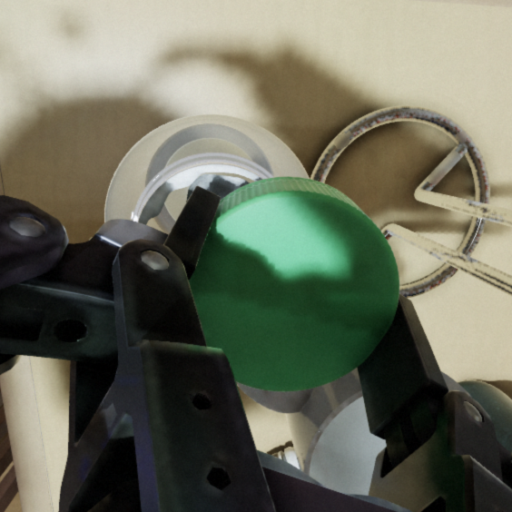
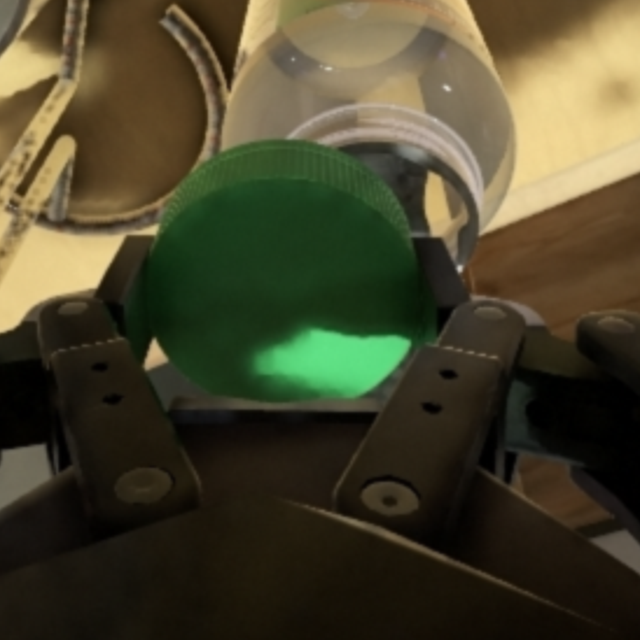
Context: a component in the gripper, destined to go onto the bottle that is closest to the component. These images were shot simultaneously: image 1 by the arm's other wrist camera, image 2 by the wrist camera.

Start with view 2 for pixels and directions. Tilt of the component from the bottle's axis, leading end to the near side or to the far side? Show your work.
Leading end at (283, 254)
10 mm back along its center line: (282, 279)
If it were straight, that would be at (281, 284)
The difference has a component of 4.3 px to the near side
At about 3.57 px/mm, that's 4.3 / 3.57 = 1.2 mm
Its tail end leans asin(1.2 / 10) = 7° that way, so its leading end points to the far side
Final answer: Far side

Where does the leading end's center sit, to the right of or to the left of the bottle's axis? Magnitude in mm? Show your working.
Leading end at (283, 254), bottle at (373, 229)
Gap along the axis ≈ 6.4 mm
Pushed straight on, it lands at (284, 237)
Its miss has a component of 89.3 px left
Scale that way ≈ 4.27 px/mm
Offset = 89.3 / 4.27 = 20.9 mm
Final answer: 20.9 mm left

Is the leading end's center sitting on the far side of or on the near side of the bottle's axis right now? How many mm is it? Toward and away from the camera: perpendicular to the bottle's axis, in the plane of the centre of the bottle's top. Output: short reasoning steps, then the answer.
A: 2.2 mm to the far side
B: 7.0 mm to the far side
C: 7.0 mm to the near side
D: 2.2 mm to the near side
View 2: leading end at (283, 254), bottle at (373, 229)
View 1: leading end at (285, 273), bottle at (218, 245)
Let g be the gap along the axis, d the offset away from view 2's camera, and s the offset to the right in view 2
s ≈ -20.9 mm
In view 2 it looks 4.3 mm out along the axis: 0.61 g + 0.79 d + 0.07 s = 4.3
In view 1 it looks 10.6 mm out along the axis: 0.24 g - 0.82 d - 0.52 s = 10.6
Solving: g = 6.5 mm, d = 2.2 mm
Final answer: A

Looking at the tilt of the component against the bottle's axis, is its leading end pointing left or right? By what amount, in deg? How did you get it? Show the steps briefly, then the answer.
Leading end at (283, 254)
10 mm back along its center line: (282, 279)
If it were straight, that would be at (281, 284)
The difference has a component of 1.1 px right
At about 4.57 px/mm, that's 1.1 / 4.57 = 0.2 mm
Its tail end leans asin(0.2 / 10) = 1° that way, so its leading end points left
Final answer: 1° left
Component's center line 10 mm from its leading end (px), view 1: (288, 287)
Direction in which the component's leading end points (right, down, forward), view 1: [-0.10, -0.35, 0.93]
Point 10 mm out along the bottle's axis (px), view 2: (376, 257)
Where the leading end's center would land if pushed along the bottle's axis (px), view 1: (281, 267)
